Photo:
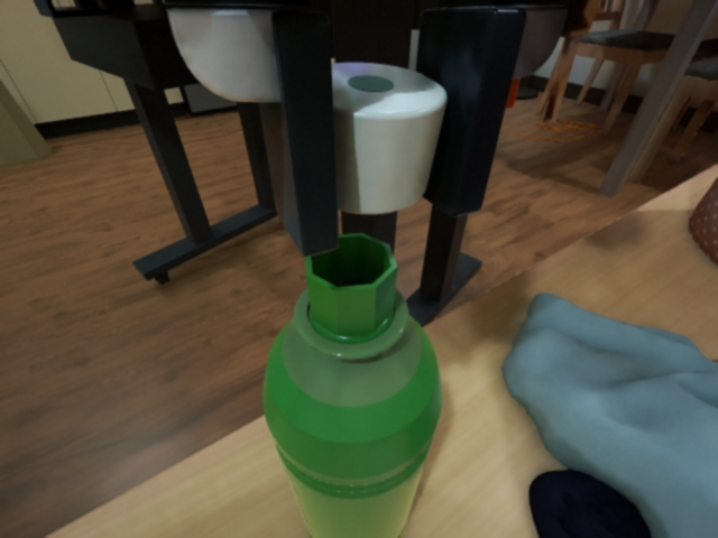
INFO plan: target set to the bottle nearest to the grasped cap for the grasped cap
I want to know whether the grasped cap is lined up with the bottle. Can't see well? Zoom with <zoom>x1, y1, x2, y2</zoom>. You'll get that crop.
<zoom>220, 0, 510, 290</zoom>
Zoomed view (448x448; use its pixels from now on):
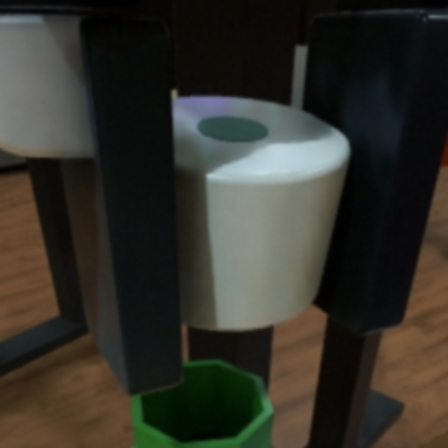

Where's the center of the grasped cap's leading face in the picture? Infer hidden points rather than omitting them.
[220, 274]

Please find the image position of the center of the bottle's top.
[200, 399]

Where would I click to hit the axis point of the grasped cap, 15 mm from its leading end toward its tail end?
[229, 174]

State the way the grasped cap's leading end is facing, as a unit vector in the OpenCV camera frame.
[-0.06, 0.70, 0.71]

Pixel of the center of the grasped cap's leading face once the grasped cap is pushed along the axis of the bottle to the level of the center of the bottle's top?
[220, 377]

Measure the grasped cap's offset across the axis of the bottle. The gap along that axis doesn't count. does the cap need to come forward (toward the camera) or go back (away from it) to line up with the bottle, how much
forward, 6.4 mm

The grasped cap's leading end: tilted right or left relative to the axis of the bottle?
left

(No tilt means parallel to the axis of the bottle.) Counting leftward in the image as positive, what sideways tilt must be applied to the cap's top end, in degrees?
4°

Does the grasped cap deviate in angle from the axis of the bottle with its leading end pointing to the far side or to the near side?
far side
